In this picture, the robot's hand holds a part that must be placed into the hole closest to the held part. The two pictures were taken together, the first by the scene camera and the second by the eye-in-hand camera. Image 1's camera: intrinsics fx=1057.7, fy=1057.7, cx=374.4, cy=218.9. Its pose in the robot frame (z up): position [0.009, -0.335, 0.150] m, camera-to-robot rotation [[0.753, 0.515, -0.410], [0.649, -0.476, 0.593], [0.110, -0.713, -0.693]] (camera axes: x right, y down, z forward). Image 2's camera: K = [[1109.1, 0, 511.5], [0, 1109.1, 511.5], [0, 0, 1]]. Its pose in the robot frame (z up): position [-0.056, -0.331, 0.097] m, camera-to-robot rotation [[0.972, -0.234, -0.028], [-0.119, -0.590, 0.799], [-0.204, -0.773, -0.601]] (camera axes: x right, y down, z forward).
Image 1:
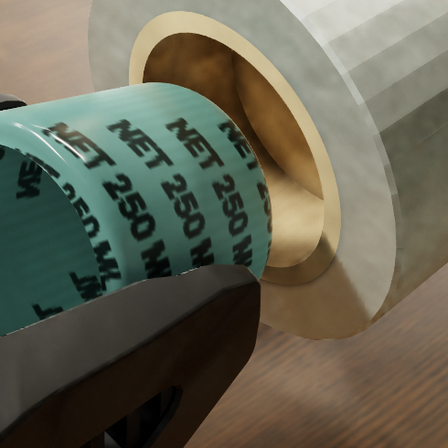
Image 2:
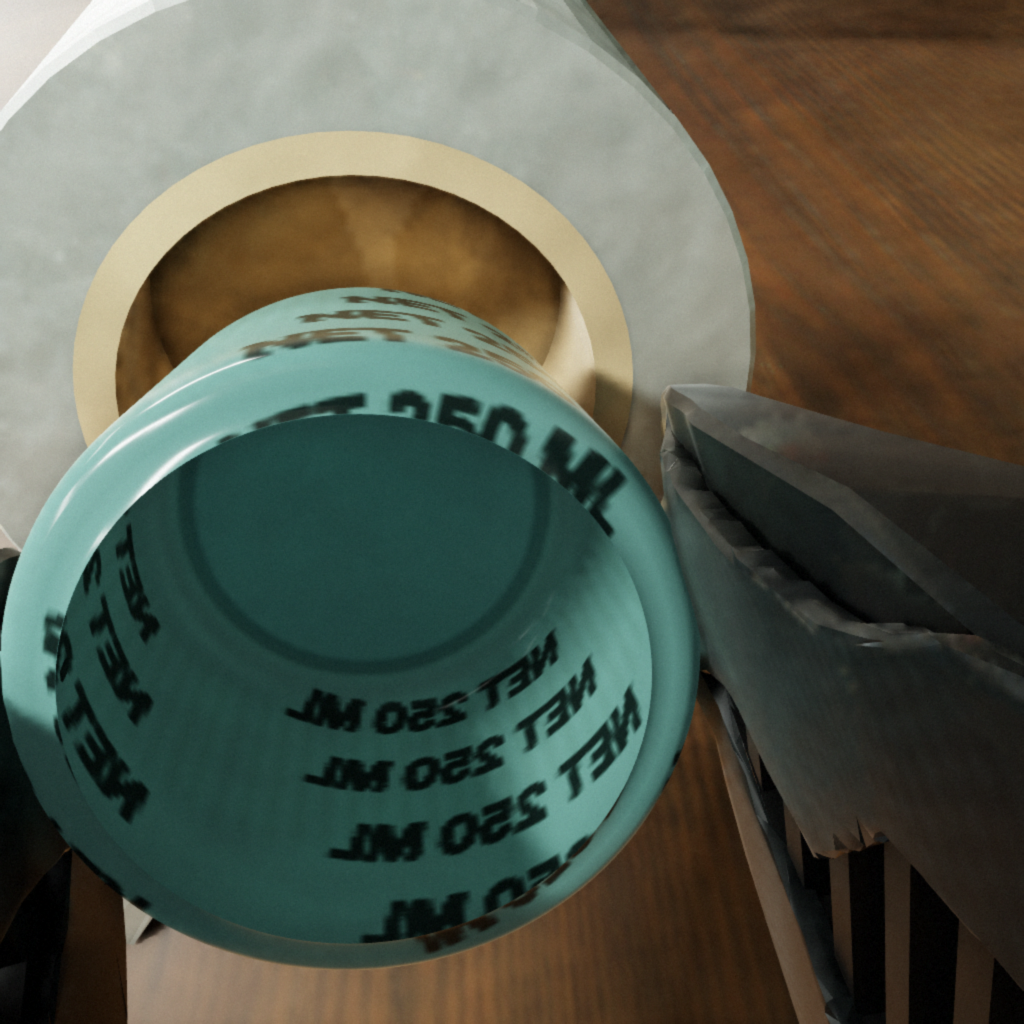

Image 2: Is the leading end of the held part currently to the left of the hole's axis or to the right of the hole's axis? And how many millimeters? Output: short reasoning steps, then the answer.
Leading end at [367, 508], hole at [362, 407]
Gap along the axis ≈ 6.5 mm
Pushed straight in, it lands at [366, 457]
Its miss has a component of 2.3 px to the right
Scale that way ≈ 13.56 px/mm
Offset = 2.3 / 13.56 = 0.2 mm
Final answer: 0.2 mm right
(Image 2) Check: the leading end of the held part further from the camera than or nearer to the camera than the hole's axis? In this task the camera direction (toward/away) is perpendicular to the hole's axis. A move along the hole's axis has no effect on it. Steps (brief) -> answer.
Image 2: leading end at [367, 508], hole at [362, 407]
Image 1: leading end at [187, 197], hole at [228, 155]
Let g be the gap along the axis, d the offset away from image 2's camera, and s the offset to the right in image 2
s ≈ 0.2 mm
In image 2 it looks 7.1 mm out along the axis: 0.51 g + 0.86 d = 7.1
In image 1 it looks 7.6 mm out along the axis: 0.85 g + 0.48 d - 0.22 s = 7.6
Solving: g = 6.5 mm, d = 4.4 mm
Final answer: Further
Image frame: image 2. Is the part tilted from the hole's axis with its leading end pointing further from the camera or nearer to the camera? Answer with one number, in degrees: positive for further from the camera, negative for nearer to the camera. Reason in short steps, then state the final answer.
Leading end at [367, 508]
20 mm back along its center line: [365, 626]
If it were straight, that would be at [372, 716]
The difference has a component of 78.3 px nearer to the camera
At about 13.08 px/mm, that's 78.3 / 13.08 = 6.0 mm
Its tail end leans asin(6.0 / 20) = 17° that way, so its leading end points further from the camera
Final answer: 17
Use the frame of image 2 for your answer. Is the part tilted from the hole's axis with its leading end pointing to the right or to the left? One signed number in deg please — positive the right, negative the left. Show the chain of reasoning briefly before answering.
Leading end at [367, 508]
20 mm back along its center line: [365, 626]
If it were straight, that would be at [372, 716]
The difference has a component of 5.6 px to the left
At about 18.27 px/mm, that's 5.6 / 18.27 = 0.3 mm
Its tail end leans asin(0.3 / 20) = 1° that way, so its leading end points to the right
Final answer: 1
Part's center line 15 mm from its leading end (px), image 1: [103, 229]
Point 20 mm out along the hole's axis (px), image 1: [108, 227]
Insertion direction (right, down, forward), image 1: [0.65, -0.48, 0.59]
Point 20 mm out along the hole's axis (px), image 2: [366, 582]
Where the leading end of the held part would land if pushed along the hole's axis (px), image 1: [222, 175]
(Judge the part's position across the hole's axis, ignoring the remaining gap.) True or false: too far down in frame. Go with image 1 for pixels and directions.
True
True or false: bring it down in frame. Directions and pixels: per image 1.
False
